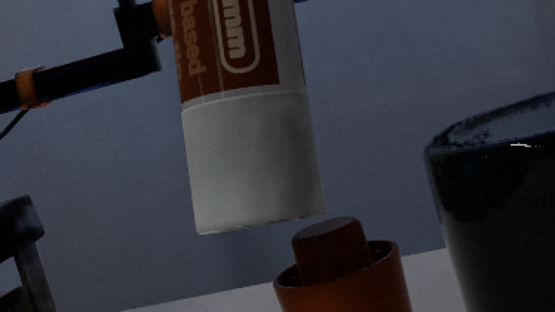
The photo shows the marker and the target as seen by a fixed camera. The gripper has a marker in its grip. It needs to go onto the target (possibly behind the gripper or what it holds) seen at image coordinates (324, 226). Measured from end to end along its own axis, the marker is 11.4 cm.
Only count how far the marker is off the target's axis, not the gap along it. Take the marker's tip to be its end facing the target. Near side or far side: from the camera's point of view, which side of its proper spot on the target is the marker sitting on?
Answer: Near side

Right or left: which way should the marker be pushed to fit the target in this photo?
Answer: It should be pushed to the right.

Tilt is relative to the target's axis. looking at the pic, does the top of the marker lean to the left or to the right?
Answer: right

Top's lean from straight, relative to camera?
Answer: 12° away from the camera.
